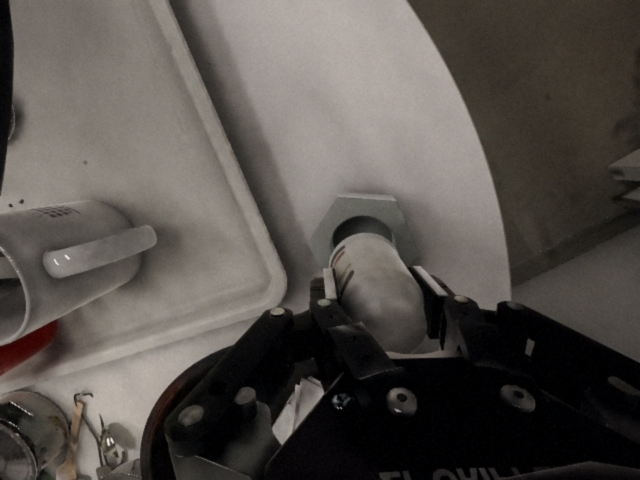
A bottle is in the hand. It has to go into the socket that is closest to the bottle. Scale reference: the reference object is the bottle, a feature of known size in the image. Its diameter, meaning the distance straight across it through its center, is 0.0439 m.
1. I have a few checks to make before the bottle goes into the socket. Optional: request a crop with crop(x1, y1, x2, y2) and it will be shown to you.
crop(250, 180, 430, 360)
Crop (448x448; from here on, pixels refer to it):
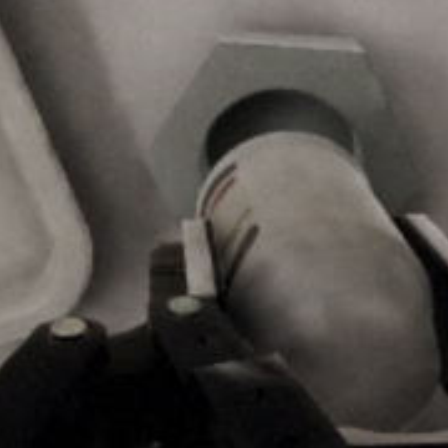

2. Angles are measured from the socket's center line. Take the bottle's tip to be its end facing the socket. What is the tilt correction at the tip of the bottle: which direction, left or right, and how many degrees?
Right, 9°

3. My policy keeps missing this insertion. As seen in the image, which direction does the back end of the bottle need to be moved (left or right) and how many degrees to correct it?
Left, 9 degrees

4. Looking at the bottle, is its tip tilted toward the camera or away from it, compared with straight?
toward

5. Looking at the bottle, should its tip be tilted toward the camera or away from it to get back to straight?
away

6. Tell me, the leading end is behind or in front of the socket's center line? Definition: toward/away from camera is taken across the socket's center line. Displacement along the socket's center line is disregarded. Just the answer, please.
Behind

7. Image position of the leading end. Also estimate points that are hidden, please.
[283, 214]

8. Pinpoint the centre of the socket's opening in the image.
[279, 168]

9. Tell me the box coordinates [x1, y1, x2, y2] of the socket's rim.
[198, 88, 362, 244]

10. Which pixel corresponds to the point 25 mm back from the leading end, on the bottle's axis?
[302, 258]

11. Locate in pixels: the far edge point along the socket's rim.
[281, 244]

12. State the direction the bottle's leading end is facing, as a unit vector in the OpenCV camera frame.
[-0.03, -0.30, 0.95]

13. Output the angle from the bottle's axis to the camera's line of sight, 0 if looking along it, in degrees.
25°

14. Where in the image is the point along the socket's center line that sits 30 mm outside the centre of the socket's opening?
[280, 202]

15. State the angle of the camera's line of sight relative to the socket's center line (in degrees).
16°

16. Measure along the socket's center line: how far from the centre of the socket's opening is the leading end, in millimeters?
Can't tell exactly from this far: probably 10 to 32 mm. A closer look would settle it.

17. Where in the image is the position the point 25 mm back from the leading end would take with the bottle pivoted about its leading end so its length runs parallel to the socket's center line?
[285, 252]
